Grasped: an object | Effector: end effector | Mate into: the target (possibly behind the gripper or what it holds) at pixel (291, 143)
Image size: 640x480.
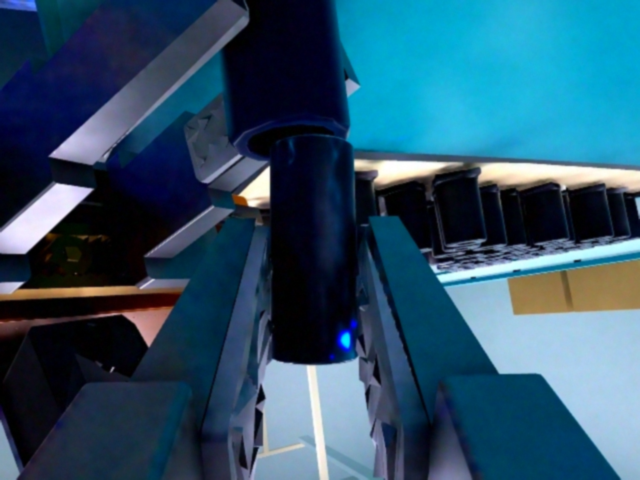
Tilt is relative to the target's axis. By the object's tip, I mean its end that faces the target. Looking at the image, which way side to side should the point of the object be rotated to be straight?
Left
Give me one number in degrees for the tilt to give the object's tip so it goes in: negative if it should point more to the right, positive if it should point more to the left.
+6.1°
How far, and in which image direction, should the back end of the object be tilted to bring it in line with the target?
6.1° to the right
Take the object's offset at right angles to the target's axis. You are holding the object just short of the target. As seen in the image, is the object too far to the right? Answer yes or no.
Yes
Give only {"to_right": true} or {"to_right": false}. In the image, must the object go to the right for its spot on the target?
{"to_right": false}
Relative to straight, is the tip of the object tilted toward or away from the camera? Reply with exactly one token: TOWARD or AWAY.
TOWARD
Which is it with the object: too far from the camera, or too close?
Too close to the camera, 3.1 mm.
